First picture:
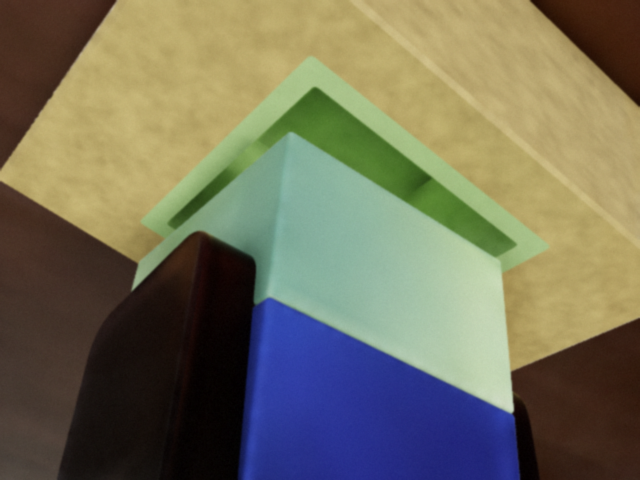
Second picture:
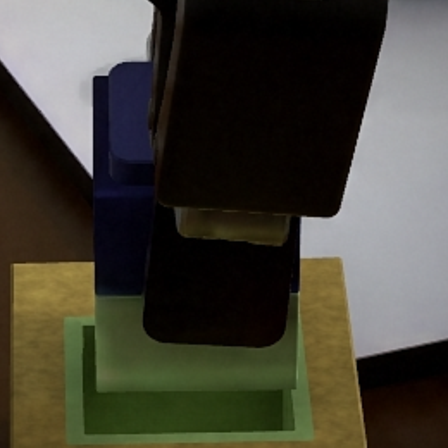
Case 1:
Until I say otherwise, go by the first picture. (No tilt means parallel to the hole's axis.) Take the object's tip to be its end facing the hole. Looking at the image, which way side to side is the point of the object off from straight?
Left
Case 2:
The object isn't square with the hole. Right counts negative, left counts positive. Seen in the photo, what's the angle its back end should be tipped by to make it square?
7°
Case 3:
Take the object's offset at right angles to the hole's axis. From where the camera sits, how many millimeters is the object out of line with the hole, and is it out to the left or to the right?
2 mm, to the left
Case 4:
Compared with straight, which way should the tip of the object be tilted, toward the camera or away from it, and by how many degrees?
Away from the camera, 4°
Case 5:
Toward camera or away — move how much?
3 mm away from the camera.
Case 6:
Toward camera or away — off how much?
3 mm toward the camera.
